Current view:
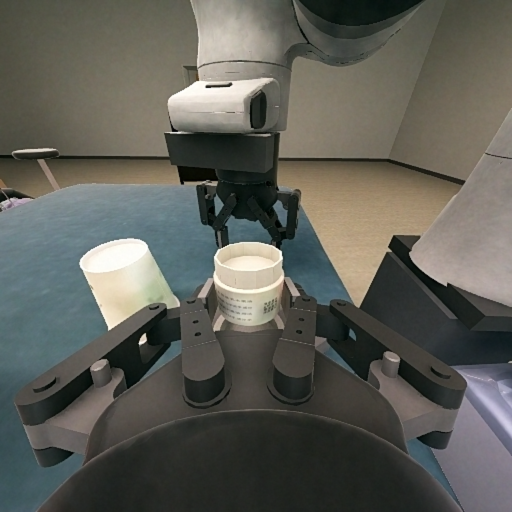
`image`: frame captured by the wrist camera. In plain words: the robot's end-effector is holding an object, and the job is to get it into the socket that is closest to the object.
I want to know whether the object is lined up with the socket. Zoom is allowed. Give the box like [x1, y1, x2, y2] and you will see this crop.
[150, 210, 310, 370]
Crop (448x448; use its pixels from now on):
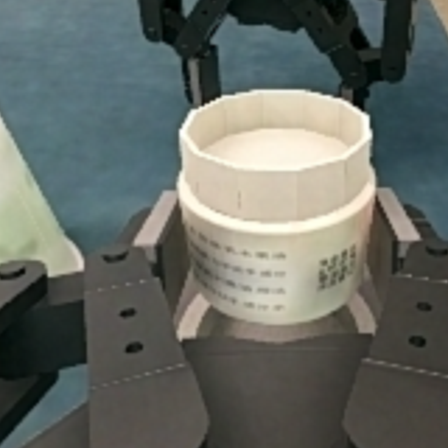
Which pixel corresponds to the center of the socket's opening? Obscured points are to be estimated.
(277, 338)
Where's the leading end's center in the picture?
(278, 263)
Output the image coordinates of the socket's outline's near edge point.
(278, 422)
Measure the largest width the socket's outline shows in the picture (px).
166
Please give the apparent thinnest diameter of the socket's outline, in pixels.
149
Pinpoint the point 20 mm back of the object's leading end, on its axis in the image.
(278, 204)
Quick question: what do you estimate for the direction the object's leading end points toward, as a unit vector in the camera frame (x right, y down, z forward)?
[0.00, 0.90, 0.43]
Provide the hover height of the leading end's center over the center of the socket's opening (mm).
36.2
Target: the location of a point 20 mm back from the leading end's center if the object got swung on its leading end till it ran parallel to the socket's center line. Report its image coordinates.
(278, 213)
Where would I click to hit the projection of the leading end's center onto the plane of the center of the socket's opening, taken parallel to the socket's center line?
(279, 338)
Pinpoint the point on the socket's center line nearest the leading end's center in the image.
(276, 263)
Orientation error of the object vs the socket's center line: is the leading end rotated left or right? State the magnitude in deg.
0.3° right
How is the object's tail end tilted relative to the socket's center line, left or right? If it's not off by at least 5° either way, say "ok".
ok
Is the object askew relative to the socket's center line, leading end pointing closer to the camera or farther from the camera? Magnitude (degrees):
10.1° closer
